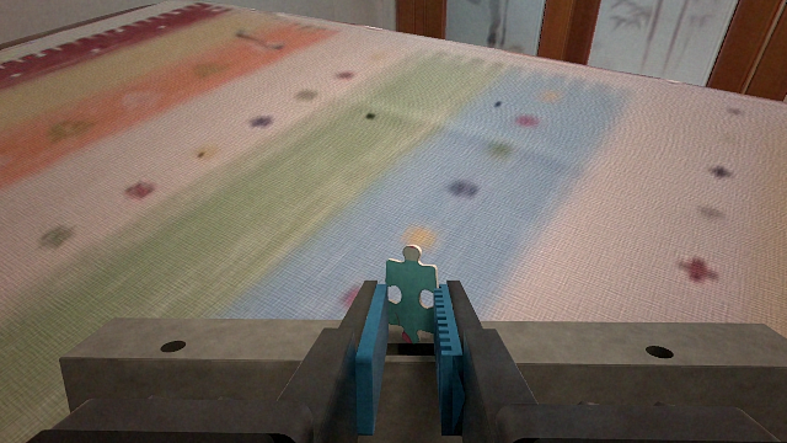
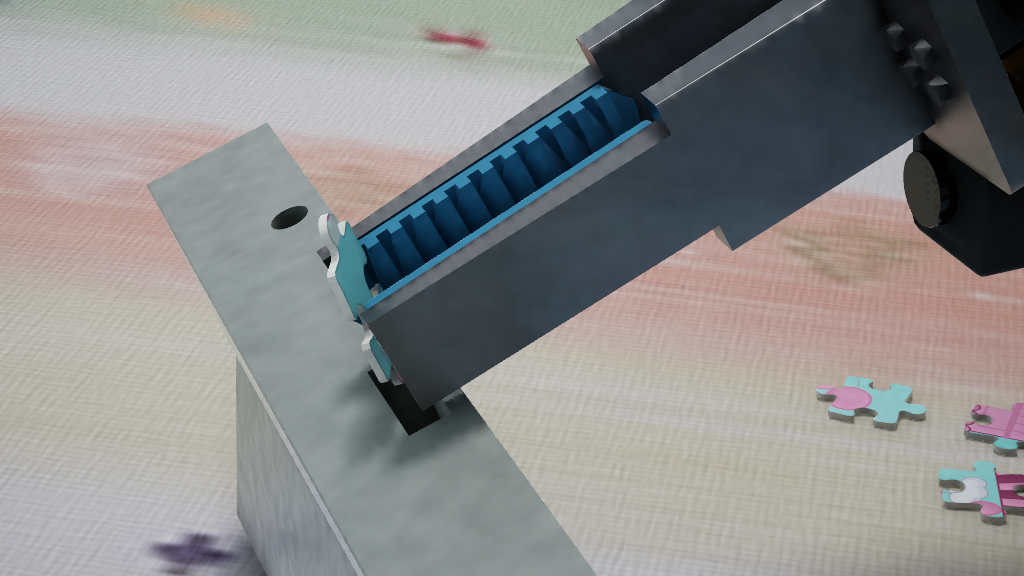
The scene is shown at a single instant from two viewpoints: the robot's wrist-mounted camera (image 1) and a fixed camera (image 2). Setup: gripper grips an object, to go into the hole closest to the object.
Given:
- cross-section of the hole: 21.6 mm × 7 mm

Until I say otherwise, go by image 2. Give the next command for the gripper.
Roll the object 24° anticlockwise, as seen from its tail end. Then guide it straight in.
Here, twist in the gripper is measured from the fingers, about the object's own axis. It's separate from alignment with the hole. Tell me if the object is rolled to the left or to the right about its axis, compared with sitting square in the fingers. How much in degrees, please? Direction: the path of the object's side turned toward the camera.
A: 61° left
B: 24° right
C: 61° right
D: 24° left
D
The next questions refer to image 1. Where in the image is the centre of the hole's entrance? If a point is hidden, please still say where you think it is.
(410, 349)
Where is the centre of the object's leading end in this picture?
(411, 342)
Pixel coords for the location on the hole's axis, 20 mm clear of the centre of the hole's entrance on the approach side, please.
(409, 284)
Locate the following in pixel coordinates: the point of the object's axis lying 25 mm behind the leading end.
(411, 259)
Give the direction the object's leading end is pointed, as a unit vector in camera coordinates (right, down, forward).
[0.01, 0.97, 0.25]
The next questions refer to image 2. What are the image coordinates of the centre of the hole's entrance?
(408, 391)
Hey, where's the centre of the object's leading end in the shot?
(402, 379)
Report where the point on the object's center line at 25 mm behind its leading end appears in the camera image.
(334, 243)
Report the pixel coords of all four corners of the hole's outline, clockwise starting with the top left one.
(366, 372), (407, 350), (451, 412), (408, 435)
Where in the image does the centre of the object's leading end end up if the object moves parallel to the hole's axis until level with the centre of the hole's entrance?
(407, 390)
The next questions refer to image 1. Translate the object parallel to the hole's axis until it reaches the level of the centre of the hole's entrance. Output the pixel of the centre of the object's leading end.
(411, 349)
